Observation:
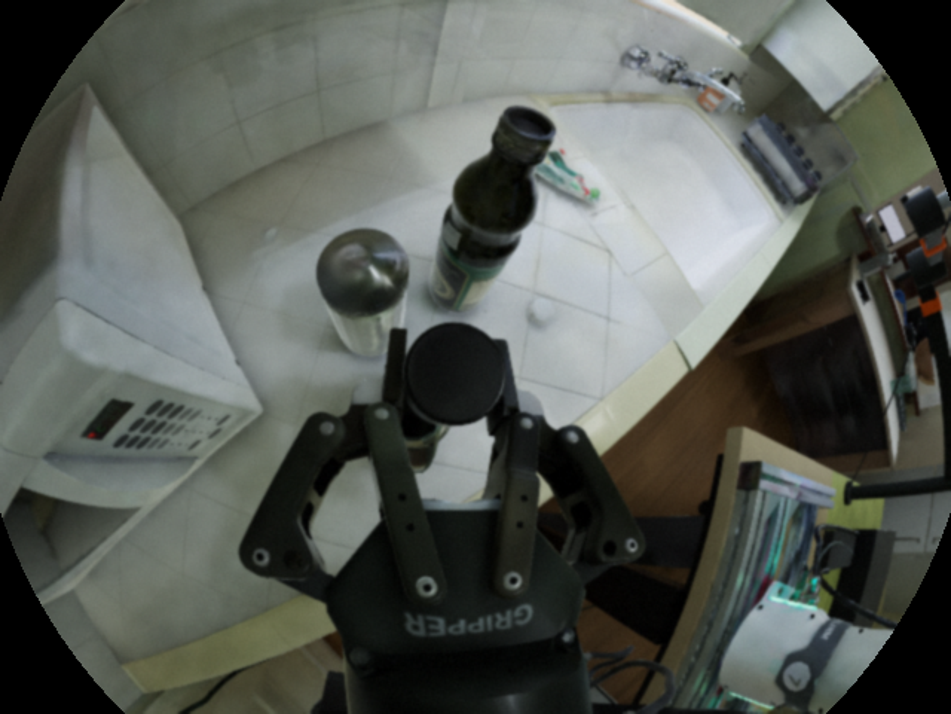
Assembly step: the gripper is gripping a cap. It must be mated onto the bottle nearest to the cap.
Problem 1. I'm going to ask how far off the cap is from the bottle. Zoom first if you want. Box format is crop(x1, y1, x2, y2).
crop(320, 280, 530, 490)
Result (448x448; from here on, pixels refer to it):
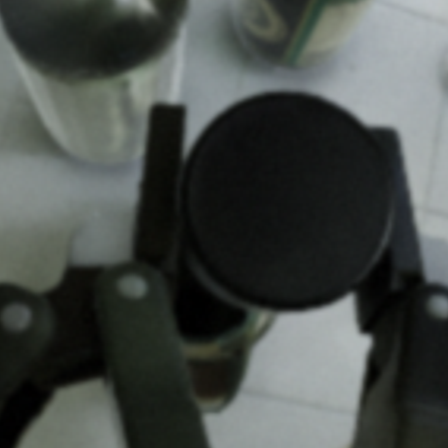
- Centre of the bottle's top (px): [202, 270]
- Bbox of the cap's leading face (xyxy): [172, 108, 374, 313]
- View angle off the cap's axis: 13°
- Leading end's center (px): [275, 209]
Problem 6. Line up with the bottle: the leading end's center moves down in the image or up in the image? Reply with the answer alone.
Down
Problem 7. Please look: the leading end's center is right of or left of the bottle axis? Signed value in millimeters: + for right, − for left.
13
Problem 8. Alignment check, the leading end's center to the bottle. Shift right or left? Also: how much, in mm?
13 mm left
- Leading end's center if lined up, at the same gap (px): [210, 254]
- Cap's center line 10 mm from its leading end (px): [286, 202]
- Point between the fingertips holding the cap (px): [270, 139]
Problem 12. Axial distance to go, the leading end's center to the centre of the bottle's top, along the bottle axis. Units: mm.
Unclear from nearly end-on: roughly 22 to 40 mm. A look from the side would help.
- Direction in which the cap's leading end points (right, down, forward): [-0.26, 0.18, 0.95]
